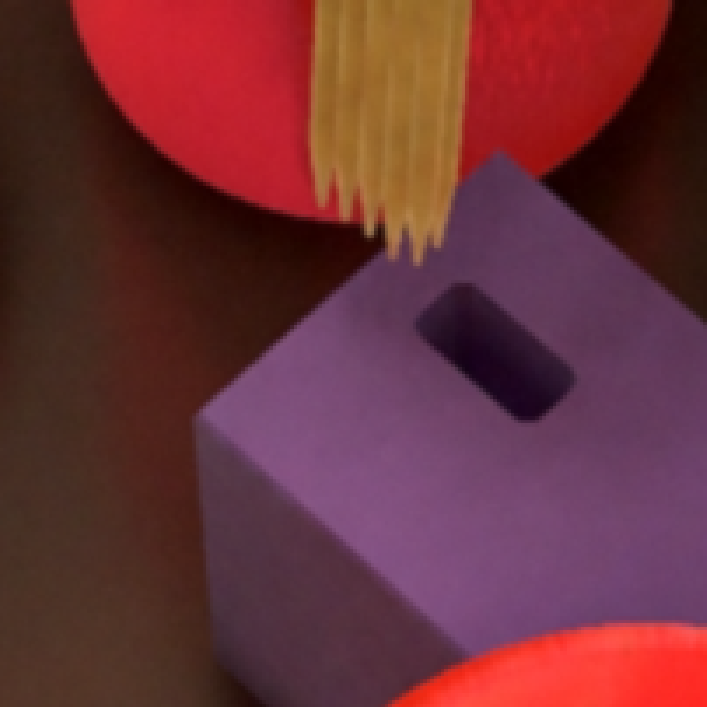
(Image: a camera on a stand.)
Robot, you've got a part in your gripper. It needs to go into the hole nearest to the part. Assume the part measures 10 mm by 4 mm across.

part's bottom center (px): x=378, y=231
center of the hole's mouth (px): x=495, y=352
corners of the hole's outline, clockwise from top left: x=406, y=325, x=464, y=274, x=584, y=379, x=527, y=430
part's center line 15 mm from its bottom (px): x=386, y=105
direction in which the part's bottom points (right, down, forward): [0.01, 0.46, 0.89]
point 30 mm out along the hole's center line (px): x=495, y=124
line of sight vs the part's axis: 32 degrees
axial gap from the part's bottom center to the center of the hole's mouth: 9.7 mm
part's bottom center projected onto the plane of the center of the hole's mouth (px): x=380, y=302
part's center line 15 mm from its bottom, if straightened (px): x=374, y=114
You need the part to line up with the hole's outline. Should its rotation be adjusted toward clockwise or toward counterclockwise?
It should be adjusted toward clockwise.
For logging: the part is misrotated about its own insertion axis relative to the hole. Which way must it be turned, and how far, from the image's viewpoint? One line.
clockwise 6 degrees
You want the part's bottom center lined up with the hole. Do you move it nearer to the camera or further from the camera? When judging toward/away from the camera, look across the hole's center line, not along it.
nearer
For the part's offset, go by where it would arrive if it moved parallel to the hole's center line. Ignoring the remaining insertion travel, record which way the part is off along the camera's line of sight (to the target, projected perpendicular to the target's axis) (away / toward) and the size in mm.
Away, 4.0 mm
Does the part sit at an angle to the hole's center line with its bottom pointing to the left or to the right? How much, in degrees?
3 degrees left
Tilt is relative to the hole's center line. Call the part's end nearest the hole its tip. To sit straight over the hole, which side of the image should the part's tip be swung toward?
Right
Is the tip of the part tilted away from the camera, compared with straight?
No
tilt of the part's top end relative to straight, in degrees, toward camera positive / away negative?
-3°
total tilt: 4 degrees
